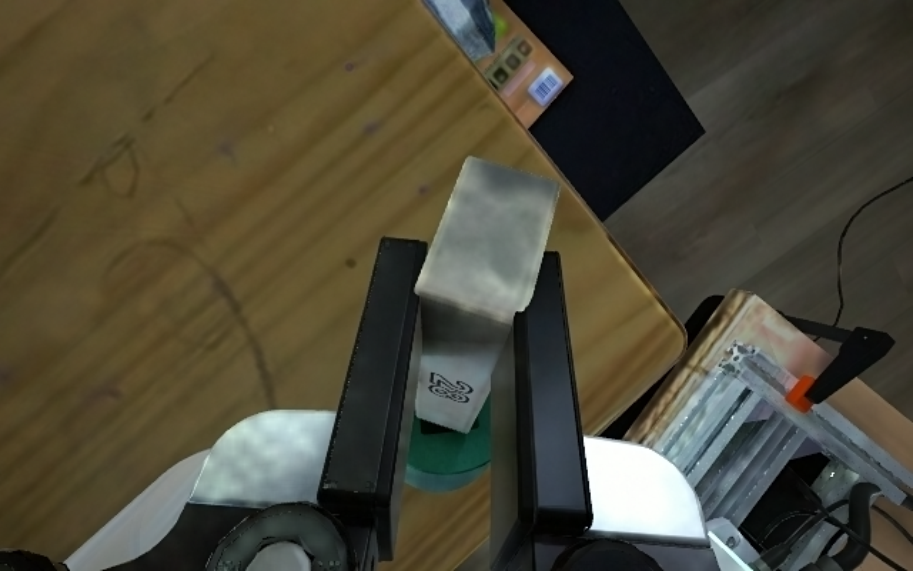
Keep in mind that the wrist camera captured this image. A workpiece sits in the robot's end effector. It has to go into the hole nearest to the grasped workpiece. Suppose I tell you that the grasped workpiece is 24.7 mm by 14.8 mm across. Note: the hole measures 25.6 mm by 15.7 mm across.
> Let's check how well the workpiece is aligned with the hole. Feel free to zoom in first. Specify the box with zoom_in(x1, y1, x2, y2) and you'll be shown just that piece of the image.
zoom_in(310, 170, 620, 480)
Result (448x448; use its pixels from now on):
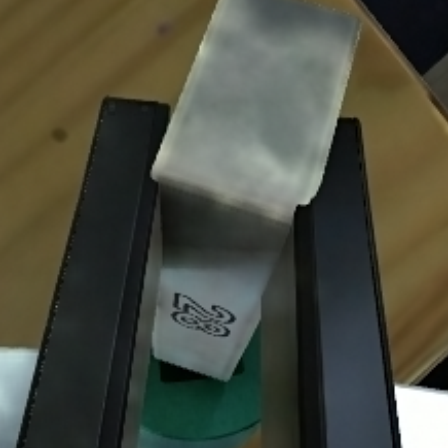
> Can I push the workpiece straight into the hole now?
Not yet. Roll the workpiece 24.2° counterclockwise, as seen from its rear end. Move the workpiece 2.6 mm left and 0.7 mm toward the camera. Then guide it straight in.
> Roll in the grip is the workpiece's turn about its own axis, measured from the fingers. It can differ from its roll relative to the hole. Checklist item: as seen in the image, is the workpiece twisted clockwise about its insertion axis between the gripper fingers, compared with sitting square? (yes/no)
Yes
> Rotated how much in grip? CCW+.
-12.5°
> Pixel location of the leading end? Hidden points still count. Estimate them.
(209, 308)
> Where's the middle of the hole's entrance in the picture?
(195, 311)
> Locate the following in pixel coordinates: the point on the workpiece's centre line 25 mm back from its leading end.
(220, 265)
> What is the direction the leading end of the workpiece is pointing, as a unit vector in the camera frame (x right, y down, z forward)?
[-0.07, 0.46, 0.89]
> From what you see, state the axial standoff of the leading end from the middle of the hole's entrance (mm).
1.4 mm
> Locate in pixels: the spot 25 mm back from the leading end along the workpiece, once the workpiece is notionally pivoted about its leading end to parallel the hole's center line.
(219, 262)
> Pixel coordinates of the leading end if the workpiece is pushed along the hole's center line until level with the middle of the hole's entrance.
(209, 310)
